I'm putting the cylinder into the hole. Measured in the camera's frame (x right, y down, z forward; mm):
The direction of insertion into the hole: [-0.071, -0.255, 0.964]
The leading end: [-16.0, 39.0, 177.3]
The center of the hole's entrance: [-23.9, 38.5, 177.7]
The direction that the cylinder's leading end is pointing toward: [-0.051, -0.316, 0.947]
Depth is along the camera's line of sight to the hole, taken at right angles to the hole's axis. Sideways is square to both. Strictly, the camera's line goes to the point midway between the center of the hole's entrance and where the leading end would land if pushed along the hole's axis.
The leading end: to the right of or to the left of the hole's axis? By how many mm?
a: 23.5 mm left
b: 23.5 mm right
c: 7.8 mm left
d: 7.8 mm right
d
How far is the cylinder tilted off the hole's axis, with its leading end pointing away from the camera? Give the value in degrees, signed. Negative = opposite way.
-4
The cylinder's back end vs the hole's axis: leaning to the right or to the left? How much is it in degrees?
Left, 1°
